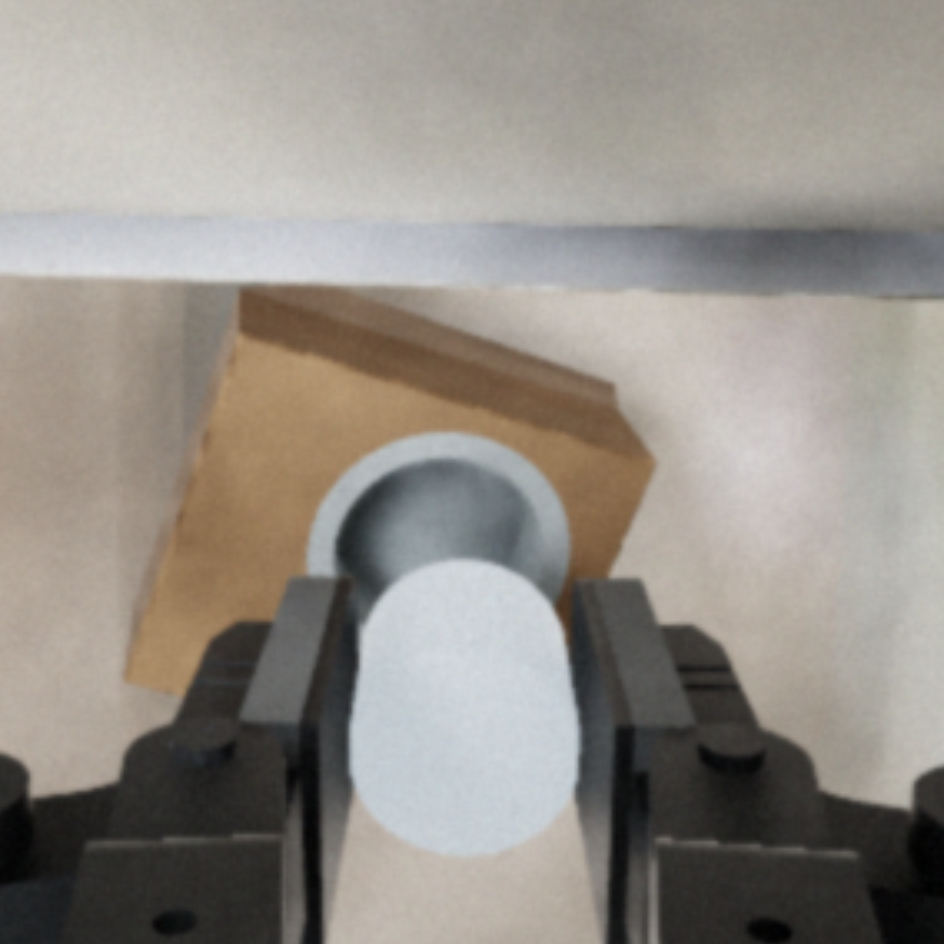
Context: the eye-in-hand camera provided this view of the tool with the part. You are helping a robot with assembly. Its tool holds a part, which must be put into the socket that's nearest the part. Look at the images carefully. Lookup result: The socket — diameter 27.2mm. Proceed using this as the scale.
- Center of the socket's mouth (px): x=439, y=557
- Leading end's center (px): x=463, y=655
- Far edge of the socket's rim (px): x=466, y=647
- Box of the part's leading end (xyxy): [361, 559, 565, 746]
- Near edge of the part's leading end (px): x=436, y=562
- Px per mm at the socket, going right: 7.8
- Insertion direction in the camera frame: [-0.11, -0.34, 0.93]
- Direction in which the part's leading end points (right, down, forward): [0.02, -0.29, 0.96]
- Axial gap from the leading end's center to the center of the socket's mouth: 22.3 mm
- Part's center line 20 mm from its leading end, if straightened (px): x=490, y=747
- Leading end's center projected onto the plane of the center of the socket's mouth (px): x=439, y=573

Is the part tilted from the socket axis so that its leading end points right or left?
Right

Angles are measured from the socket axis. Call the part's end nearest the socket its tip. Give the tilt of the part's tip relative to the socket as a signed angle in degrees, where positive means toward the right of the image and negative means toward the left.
+6°

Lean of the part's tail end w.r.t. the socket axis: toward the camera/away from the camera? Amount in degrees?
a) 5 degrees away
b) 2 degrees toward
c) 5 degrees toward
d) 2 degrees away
c

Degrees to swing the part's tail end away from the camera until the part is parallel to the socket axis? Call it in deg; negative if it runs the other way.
5

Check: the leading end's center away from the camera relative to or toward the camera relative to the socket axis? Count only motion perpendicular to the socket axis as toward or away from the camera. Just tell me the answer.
Away
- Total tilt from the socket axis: 8 degrees
